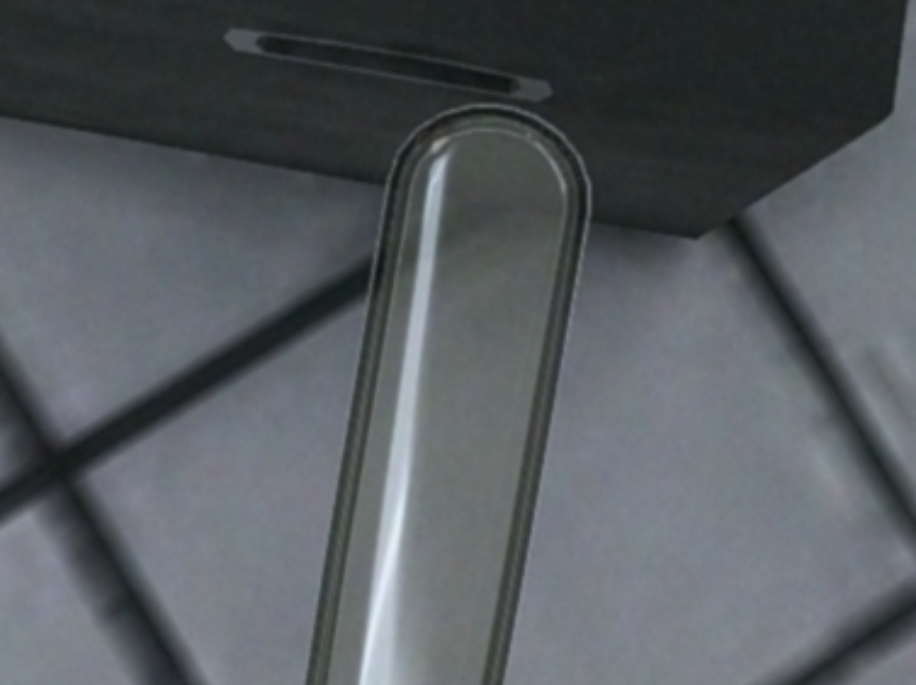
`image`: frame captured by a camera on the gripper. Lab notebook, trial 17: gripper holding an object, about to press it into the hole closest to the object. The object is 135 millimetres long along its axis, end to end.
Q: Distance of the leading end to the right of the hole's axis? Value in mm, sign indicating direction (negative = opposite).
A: 6.1
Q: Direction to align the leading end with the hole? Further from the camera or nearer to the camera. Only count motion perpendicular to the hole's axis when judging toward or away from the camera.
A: nearer
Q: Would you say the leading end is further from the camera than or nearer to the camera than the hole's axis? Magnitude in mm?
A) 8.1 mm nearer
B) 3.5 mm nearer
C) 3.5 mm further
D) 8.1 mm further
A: C
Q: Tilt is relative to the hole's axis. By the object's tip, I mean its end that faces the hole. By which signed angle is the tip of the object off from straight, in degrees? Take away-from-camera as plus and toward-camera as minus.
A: -11°
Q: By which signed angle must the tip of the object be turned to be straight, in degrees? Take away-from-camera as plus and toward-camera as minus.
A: +11°
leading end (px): (504, 106)
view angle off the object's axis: 88°
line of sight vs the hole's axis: 77°
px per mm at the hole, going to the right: 20.1
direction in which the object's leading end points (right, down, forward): [0.16, -0.98, -0.06]
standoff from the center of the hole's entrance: 0.4 mm
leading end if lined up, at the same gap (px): (387, 71)
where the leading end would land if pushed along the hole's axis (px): (505, 98)
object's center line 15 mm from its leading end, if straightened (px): (457, 394)
